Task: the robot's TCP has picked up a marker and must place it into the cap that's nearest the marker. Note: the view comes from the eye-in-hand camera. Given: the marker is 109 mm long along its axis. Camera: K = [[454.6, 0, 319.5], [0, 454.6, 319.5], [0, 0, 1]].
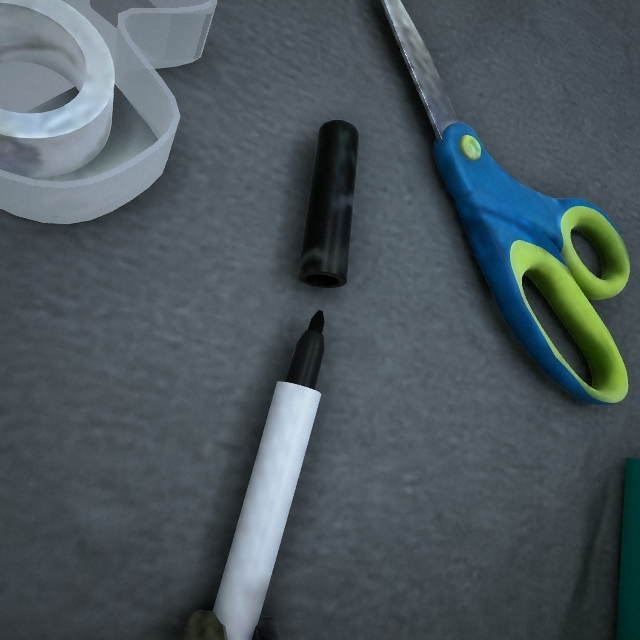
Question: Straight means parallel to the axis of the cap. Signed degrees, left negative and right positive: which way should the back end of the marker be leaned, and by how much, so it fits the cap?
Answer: +9°

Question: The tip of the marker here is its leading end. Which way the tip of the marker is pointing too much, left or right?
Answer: It points too much to the right.

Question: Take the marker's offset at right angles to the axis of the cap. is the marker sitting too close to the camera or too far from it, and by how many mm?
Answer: too close to the camera, 1.8 mm

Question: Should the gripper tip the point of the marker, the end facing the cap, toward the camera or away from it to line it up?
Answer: Toward the camera
